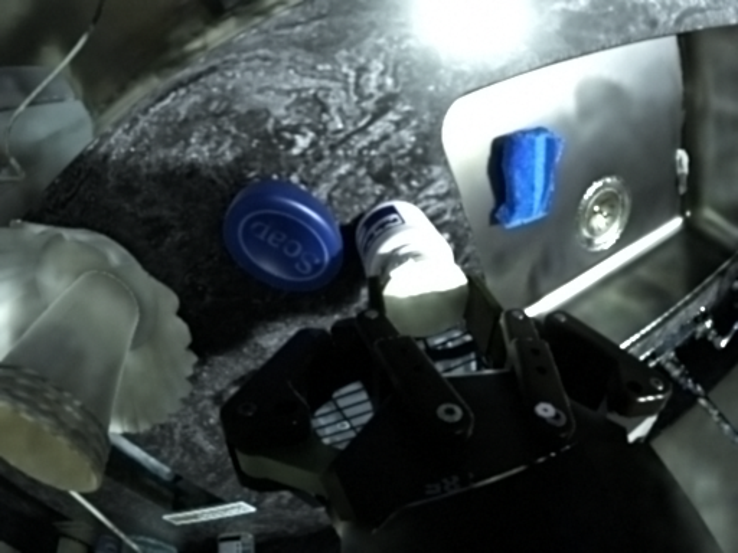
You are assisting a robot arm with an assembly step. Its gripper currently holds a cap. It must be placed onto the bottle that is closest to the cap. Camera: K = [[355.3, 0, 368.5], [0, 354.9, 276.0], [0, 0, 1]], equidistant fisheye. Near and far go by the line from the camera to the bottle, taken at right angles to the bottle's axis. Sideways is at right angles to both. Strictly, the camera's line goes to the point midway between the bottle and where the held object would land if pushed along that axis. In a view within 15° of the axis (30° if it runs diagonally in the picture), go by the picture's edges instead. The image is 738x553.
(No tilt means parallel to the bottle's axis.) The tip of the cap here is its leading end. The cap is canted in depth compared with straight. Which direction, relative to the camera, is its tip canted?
Away from the camera

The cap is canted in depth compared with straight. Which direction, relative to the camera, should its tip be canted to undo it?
Toward the camera

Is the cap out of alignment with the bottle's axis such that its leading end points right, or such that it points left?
right

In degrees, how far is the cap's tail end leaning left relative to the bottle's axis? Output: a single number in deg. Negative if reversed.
+6
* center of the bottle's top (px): (419, 285)
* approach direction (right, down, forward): [-0.18, -0.52, 0.84]
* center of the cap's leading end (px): (423, 294)
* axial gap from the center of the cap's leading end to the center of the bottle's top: 7.9 mm
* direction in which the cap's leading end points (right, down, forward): [-0.04, -0.50, 0.86]
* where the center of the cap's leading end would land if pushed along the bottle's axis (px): (418, 285)
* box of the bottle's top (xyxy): [384, 253, 453, 314]
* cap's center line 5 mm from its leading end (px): (425, 299)
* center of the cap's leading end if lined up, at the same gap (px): (424, 294)
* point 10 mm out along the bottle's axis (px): (425, 296)
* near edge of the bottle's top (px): (405, 258)

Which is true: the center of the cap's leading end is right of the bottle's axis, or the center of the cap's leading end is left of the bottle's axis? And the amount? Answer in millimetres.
left, 0.4 mm
